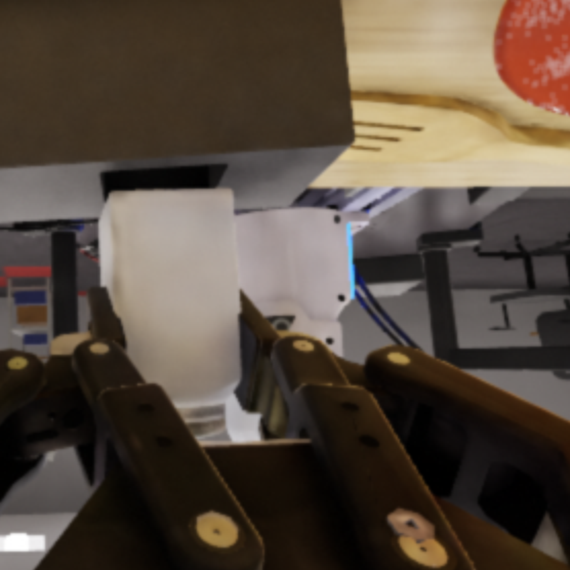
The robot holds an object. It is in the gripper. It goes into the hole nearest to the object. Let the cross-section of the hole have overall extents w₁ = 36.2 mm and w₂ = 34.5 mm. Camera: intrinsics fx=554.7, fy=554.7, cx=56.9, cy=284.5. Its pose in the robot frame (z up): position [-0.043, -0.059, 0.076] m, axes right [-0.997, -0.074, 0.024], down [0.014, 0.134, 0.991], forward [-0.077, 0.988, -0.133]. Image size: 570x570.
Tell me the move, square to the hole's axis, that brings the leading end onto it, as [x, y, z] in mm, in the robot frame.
[-0.1, -1.8, 0.0]
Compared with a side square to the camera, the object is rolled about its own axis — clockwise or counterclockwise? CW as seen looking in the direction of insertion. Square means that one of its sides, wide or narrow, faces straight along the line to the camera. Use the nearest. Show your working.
Across its leading end, its midline runs from (103, 207) to (214, 204)
Square to the camera, that would run from (103, 210) to (216, 201)
So it's rolled about 12° clockwise
Final answer: Clockwise
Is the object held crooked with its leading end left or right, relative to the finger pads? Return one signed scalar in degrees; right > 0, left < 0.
-1
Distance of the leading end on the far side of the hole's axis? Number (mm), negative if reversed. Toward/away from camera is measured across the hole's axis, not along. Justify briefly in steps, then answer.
Leading end at (158, 205), hole at (159, 187)
Gap along the axis ≈ 5.1 mm
Pushed straight in, it lands at (157, 189)
Its miss has a component of 1.7 px away from the camera
Scale that way ≈ 0.98 px/mm
Offset = 1.7 / 0.98 = 1.7 mm
Final answer: 1.7
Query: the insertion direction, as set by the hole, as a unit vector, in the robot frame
[0.00, 0.00, -1.00]
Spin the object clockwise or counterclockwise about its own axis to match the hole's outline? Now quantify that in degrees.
Counterclockwise, 8 deg
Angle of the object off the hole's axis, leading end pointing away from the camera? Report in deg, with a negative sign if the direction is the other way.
-1
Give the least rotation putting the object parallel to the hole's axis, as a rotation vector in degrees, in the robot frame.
[1, 0, 0]
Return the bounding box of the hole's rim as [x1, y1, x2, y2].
[99, 163, 229, 207]
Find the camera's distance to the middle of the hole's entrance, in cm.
17.2 cm
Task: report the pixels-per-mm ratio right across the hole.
3.4
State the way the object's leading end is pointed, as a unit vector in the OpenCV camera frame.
[-0.03, -0.99, 0.12]
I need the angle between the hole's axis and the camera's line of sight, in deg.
73 deg
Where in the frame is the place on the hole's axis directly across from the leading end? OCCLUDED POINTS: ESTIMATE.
(160, 204)
